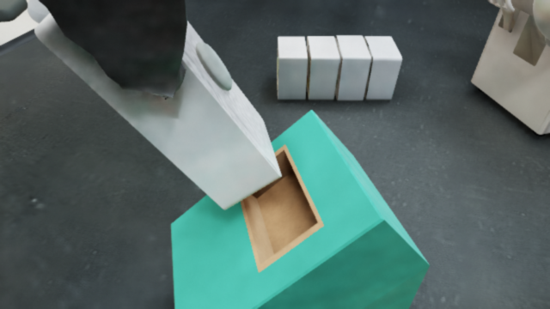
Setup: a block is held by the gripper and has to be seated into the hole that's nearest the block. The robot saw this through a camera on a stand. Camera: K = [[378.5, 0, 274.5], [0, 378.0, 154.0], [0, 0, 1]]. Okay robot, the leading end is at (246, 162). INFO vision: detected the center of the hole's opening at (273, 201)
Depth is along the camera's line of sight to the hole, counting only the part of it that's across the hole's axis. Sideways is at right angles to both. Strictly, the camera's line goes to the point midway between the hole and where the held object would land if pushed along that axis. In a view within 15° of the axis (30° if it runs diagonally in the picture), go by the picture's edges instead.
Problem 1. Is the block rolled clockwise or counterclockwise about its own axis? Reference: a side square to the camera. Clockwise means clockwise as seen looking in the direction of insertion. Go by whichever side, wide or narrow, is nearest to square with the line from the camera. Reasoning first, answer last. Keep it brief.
Across its leading end, its midline runs from (222, 177) to (272, 146)
Square to the camera, that would run from (223, 182) to (269, 142)
So it's rolled about 17° clockwise
Final answer: Clockwise
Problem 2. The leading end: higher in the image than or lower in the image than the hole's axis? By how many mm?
5.0 mm higher
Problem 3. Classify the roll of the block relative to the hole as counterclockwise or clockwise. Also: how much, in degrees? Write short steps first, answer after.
Across its leading end, its midline runs from (222, 177) to (272, 146)
Matched to the hole, that would run from (222, 178) to (272, 145)
So it's rolled about 2° clockwise
Final answer: 2° clockwise
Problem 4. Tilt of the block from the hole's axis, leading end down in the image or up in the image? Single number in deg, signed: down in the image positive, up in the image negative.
8
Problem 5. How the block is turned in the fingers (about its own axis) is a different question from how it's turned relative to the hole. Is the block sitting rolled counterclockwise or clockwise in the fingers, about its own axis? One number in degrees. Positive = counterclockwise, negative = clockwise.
-1
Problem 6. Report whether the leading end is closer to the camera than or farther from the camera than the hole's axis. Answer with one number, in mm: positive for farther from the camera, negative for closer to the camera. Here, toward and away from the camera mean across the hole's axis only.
14.3
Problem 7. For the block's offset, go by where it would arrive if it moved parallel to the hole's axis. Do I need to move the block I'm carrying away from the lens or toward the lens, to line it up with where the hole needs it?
I need to move it toward the lens.
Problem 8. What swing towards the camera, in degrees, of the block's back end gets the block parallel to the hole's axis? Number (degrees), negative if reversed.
-1
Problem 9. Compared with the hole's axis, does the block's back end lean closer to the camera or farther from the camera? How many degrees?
1° closer
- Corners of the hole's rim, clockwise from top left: (239, 185), (284, 149), (317, 222), (260, 264)
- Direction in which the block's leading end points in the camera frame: [0.50, 0.63, 0.59]
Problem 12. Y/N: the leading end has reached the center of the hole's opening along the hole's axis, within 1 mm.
No
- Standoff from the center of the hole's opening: 8.6 mm
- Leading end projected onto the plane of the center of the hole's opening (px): (262, 174)
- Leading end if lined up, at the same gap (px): (257, 189)
